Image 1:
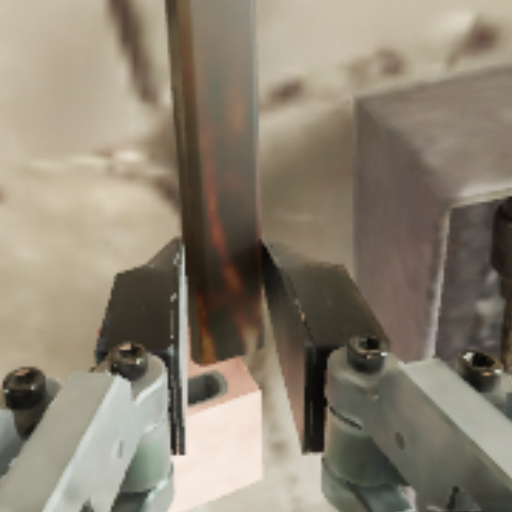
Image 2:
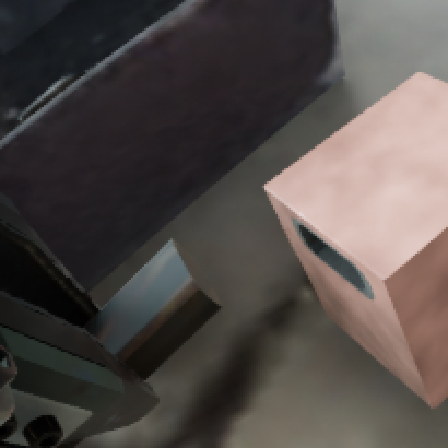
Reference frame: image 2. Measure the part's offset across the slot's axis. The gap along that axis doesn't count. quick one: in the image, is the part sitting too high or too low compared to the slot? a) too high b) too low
a
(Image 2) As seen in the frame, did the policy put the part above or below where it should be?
Above
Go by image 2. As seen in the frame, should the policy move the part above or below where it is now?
Below
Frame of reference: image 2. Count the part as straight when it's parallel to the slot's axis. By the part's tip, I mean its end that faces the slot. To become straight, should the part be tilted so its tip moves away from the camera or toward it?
It should be tilted so its tip moves away from the camera.
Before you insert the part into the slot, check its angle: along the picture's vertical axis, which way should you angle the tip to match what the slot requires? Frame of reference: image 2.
Down
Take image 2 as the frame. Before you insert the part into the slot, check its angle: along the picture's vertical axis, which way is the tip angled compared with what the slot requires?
Up
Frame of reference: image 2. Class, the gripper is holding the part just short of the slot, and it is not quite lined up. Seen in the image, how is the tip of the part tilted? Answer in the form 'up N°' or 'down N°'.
up 6°
